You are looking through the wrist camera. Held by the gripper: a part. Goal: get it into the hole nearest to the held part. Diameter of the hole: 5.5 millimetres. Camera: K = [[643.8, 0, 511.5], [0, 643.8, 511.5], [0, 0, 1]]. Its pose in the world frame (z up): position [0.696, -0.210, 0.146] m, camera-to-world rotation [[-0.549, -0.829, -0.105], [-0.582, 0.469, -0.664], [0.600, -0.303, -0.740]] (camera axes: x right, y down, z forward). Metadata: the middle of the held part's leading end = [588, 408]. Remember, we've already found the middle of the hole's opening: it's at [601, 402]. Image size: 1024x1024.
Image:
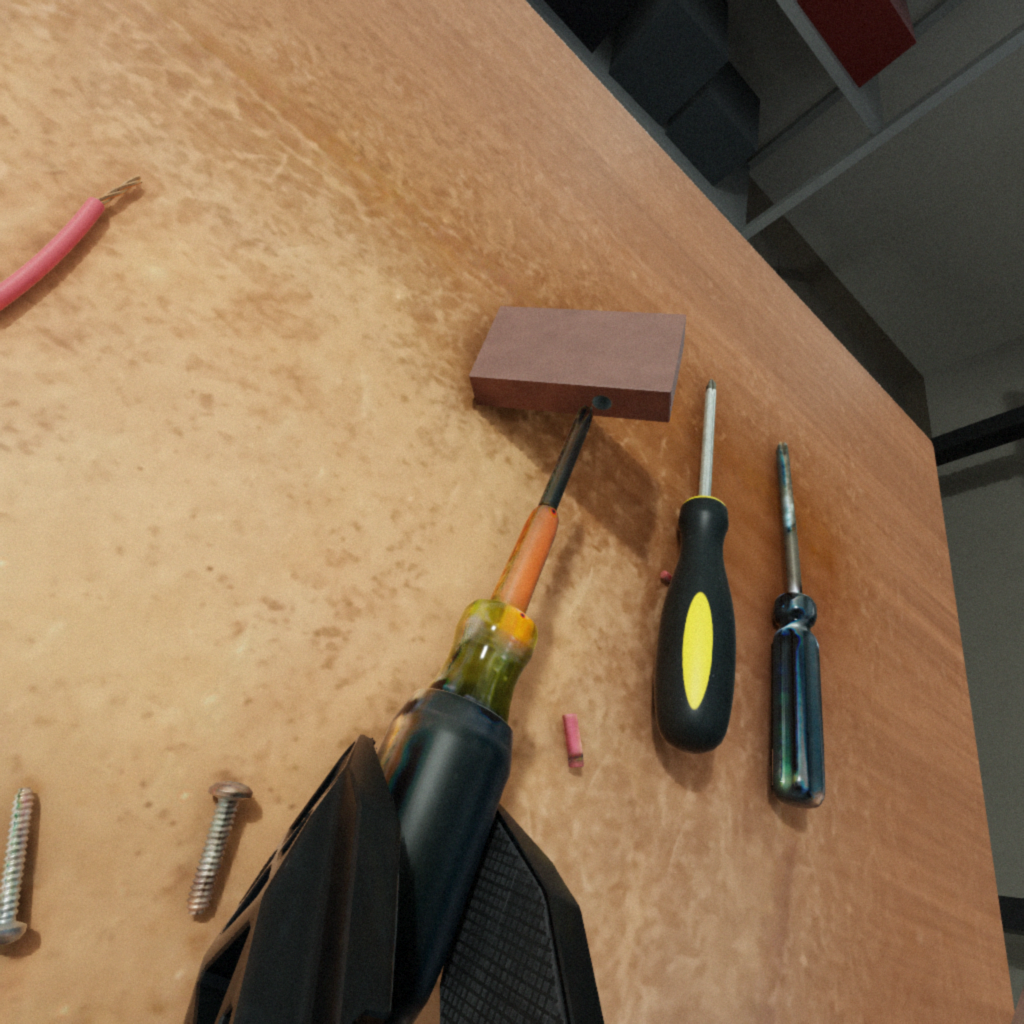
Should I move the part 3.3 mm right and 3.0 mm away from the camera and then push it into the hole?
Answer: Not yet. Tilt the part's back end 5 deg right, pivoting on its leading end. Then make that move, and push it straight in.
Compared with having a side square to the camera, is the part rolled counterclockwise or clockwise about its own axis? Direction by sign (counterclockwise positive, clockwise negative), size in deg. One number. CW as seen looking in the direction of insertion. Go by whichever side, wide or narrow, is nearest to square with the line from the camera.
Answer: 19
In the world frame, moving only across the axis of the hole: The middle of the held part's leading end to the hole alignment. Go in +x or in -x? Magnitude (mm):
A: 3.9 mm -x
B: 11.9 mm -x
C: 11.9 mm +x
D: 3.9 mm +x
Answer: A
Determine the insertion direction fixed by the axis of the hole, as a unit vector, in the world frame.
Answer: [0.45, -0.89, 0.00]
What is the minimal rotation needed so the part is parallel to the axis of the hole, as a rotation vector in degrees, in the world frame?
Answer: [2, 1, 4]
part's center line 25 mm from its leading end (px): [560, 474]
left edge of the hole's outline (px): [592, 400]
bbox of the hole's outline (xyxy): [592, 395, 611, 409]
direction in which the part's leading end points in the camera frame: [0.35, -0.77, 0.53]
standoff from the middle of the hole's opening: 6.3 mm
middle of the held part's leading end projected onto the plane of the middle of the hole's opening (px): [592, 392]
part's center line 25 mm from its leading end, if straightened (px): [568, 476]
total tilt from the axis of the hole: 5 deg
